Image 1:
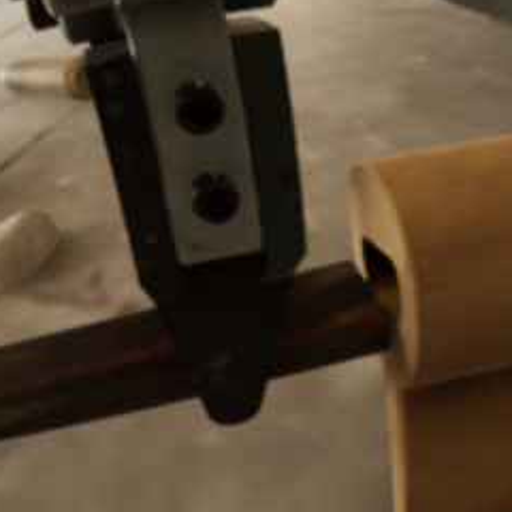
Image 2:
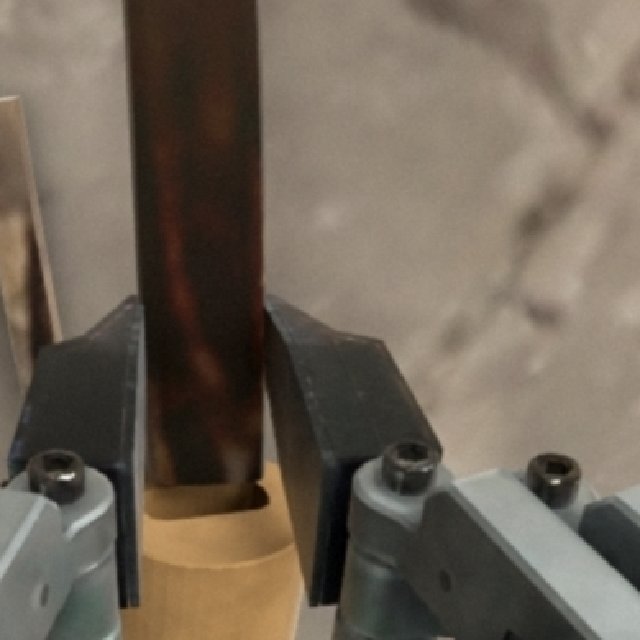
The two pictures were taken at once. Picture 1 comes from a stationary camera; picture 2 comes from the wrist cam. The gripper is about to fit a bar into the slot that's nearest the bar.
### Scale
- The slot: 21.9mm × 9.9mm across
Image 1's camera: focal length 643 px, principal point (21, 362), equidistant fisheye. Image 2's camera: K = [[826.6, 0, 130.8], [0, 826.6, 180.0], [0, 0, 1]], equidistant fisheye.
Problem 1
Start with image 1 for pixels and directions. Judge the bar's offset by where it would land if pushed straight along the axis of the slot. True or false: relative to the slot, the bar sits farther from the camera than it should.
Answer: True
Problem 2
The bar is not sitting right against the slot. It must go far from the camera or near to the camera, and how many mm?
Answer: Near to the camera, by 3 mm.
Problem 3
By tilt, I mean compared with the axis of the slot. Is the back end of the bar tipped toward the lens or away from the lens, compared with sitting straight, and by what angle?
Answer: Toward the lens, 5°
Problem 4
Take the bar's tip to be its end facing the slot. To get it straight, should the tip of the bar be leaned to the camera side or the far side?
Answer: Lean it 5° to the camera side.
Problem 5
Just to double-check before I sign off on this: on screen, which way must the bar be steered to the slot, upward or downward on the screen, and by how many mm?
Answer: Upward, 4 mm
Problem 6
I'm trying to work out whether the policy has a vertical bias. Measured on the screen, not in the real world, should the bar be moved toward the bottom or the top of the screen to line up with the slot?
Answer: Top
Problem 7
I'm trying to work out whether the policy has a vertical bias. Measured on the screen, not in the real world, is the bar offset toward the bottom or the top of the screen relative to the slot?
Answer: Bottom
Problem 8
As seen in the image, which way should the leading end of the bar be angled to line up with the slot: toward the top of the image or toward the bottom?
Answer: bottom
